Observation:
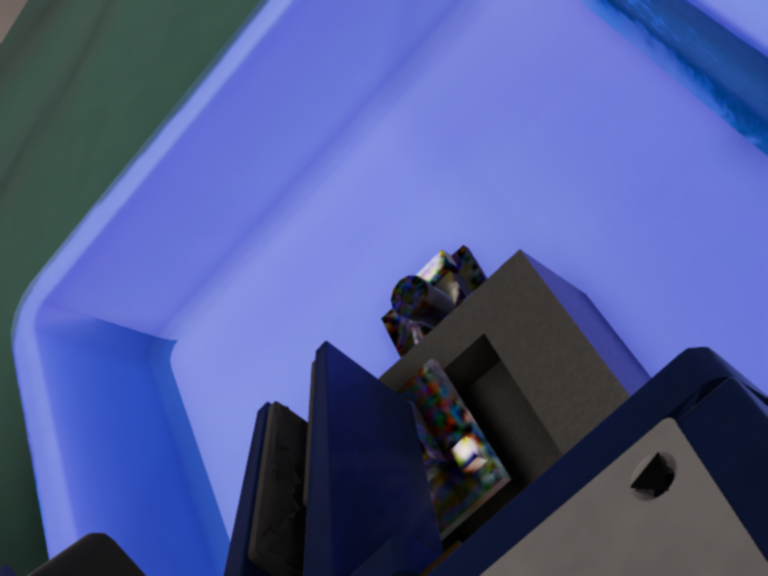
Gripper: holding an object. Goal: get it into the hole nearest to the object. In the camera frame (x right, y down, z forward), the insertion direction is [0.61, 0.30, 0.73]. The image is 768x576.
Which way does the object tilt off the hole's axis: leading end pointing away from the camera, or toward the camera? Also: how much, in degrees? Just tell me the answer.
2° toward

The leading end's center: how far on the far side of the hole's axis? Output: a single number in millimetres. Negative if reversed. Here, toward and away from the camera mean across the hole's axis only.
9.9

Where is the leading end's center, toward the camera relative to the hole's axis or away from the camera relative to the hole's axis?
Away

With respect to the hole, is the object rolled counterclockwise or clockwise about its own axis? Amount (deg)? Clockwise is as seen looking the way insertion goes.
2° counterclockwise

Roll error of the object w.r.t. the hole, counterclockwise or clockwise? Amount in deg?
2° counterclockwise

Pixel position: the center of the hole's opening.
[461, 447]

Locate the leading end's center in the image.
[419, 466]

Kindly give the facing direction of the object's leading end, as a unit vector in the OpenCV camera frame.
[0.63, 0.33, 0.70]

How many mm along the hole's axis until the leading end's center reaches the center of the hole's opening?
1.4 mm

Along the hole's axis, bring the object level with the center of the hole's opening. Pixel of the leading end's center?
[422, 466]

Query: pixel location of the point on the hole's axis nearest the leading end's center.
[458, 446]

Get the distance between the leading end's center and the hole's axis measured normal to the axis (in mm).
12.1

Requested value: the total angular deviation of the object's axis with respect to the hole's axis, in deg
2
